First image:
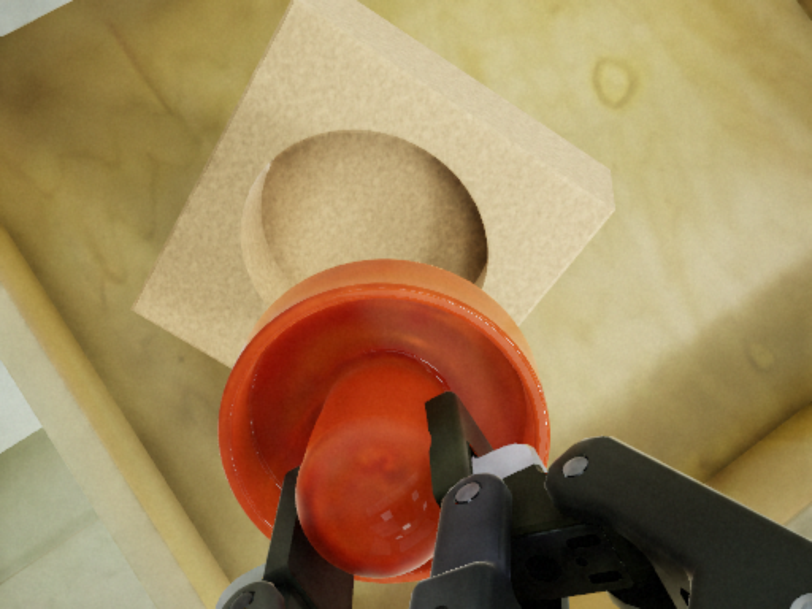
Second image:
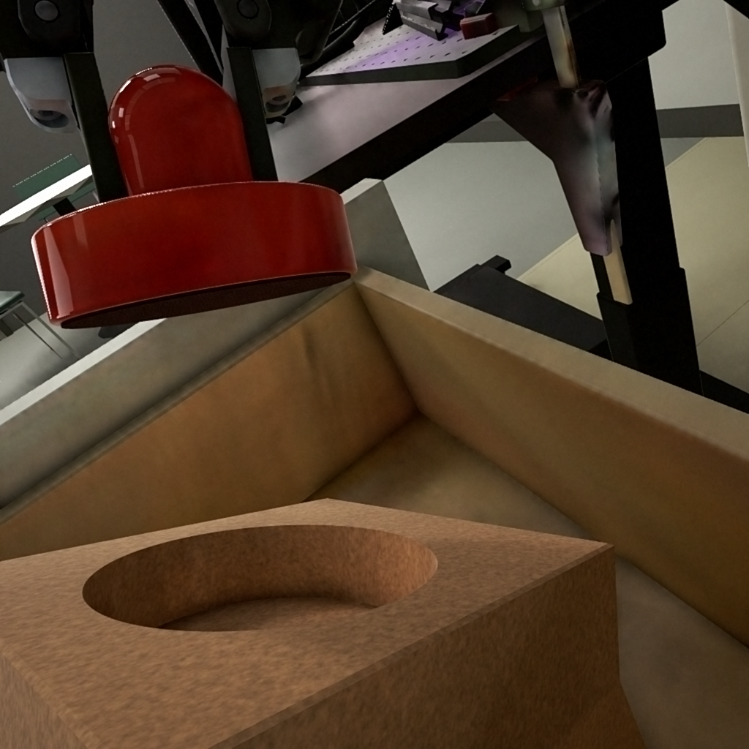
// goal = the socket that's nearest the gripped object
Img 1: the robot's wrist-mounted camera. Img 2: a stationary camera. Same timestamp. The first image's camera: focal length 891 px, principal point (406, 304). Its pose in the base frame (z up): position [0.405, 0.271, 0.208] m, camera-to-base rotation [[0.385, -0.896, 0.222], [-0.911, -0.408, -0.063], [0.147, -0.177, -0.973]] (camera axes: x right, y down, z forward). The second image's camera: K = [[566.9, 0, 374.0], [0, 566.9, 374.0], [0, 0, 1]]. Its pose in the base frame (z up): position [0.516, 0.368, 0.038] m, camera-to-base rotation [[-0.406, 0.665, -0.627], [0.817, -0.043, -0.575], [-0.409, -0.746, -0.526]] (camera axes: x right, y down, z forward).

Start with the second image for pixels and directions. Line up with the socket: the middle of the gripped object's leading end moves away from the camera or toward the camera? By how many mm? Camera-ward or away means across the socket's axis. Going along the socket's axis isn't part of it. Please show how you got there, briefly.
The second image: leading end at (215, 302), socket at (269, 562)
The first image: leading end at (387, 405), socket at (362, 251)
Let g be the gap along the axis, d the offset away from the second image's camera, and s the offset to the right in the second image
s ≈ -11.9 mm
In the second image it looks 64.3 mm out along the axis: 0.96 g + 0.27 d + 0.01 s = 64.3
In the first image it looks 21.1 mm across the axis (right is positive): 0.76 d - 0.65 s = 21.1
Solving: g = 62.2 mm, d = 17.6 mm
Answer: toward, 17.6 mm
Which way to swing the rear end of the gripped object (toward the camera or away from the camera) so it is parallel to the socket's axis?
away
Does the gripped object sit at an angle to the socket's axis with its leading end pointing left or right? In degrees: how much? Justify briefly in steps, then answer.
Leading end at (215, 302)
50 mm back along its center line: (171, 102)
If it were straight, that would be at (212, 111)
The difference has a component of 40.0 px left
At about 4.15 px/mm, that's 40.0 / 4.15 = 9.6 mm
Its rear end leans asin(9.6 / 50) = 11° that way, so its leading end points right
Answer: right, 11°
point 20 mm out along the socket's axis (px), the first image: (348, 281)
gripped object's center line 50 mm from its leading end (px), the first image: (375, 516)
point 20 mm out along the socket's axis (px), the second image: (268, 473)
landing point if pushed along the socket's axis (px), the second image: (218, 547)
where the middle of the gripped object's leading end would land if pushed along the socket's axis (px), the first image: (422, 287)
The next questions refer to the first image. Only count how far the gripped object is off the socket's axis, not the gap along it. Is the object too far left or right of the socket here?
right
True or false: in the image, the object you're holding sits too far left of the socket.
False
